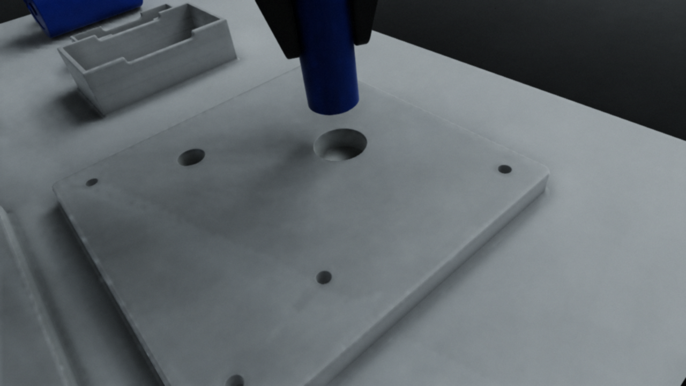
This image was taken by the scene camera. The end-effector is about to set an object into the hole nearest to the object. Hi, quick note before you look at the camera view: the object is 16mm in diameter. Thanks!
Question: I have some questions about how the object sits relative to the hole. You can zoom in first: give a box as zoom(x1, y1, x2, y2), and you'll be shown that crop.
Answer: zoom(220, 0, 460, 240)
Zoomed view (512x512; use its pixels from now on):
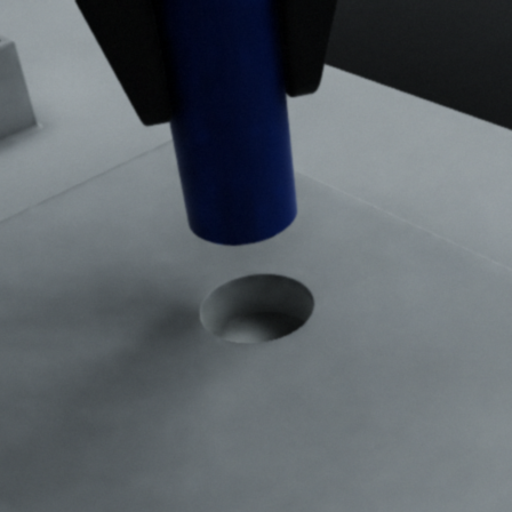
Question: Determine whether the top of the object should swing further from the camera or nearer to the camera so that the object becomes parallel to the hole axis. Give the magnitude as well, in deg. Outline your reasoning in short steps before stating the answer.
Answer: Bottom at (243, 217)
30 mm back along its center line: (213, 8)
If it were straight, that would be at (215, 9)
The difference has a component of 0.9 px further from the camera
At about 2.87 px/mm, that's 0.9 / 2.87 = 0.3 mm
Its top leans asin(0.3 / 30) = 1° that way, so its bottom points nearer to the camera
Answer: 1 degree nearer
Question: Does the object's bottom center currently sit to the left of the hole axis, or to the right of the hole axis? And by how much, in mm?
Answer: 0.3 mm left
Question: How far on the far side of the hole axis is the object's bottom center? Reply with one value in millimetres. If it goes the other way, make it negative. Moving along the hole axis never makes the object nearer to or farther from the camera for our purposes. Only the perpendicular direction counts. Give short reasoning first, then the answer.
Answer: Bottom at (243, 217), hole at (256, 306)
Gap along the axis ≈ 13.0 mm
Pushed straight in, it lands at (252, 290)
Its miss has a component of 16.5 px further from the camera
Scale that way ≈ 3.81 px/mm
Offset = 16.5 / 3.81 = 4.3 mm
Answer: 4.3
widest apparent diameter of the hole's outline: 112 px
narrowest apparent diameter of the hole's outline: 67 px
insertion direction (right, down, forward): [0.10, 0.73, 0.67]
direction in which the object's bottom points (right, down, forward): [0.11, 0.74, 0.66]
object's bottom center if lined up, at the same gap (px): (246, 233)
